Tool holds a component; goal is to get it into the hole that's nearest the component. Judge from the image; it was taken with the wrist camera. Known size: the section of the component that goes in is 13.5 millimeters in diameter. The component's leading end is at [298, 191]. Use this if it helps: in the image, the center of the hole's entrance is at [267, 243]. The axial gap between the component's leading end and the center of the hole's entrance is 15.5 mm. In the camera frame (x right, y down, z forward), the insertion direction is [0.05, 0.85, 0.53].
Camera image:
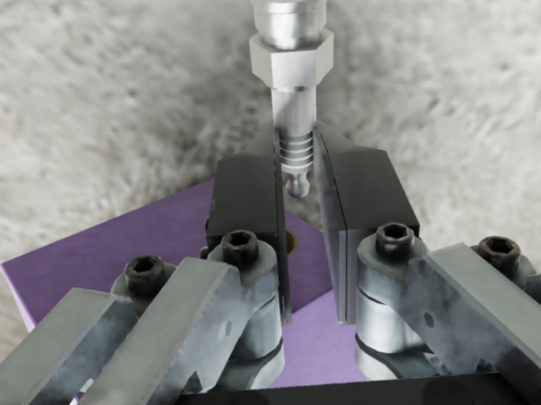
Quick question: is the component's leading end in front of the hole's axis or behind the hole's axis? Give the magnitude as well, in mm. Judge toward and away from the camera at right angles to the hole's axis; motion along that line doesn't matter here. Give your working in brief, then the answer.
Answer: Leading end at [298, 191], hole at [267, 243]
Gap along the axis ≈ 15.5 mm
Pushed straight in, it lands at [299, 237]
Its miss has a component of 4.1 px away from the viewer
Scale that way ≈ 2.05 px/mm
Offset = 4.1 / 2.05 = 2.0 mm
Final answer: Behind, 2.0 mm

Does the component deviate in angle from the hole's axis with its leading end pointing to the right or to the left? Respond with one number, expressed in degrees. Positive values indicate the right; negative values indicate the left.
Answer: 1

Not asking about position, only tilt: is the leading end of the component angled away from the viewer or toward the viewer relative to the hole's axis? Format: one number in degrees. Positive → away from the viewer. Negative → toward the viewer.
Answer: 9

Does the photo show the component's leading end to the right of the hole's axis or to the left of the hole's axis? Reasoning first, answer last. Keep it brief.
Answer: Leading end at [298, 191], hole at [267, 243]
Gap along the axis ≈ 15.5 mm
Pushed straight in, it lands at [299, 237]
Its miss has a component of 32.5 px to the right
Scale that way ≈ 3.48 px/mm
Offset = 32.5 / 3.48 = 9.3 mm
Final answer: Right
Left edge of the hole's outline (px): [239, 244]
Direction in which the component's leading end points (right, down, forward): [0.07, 0.76, 0.65]
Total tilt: 9 deg
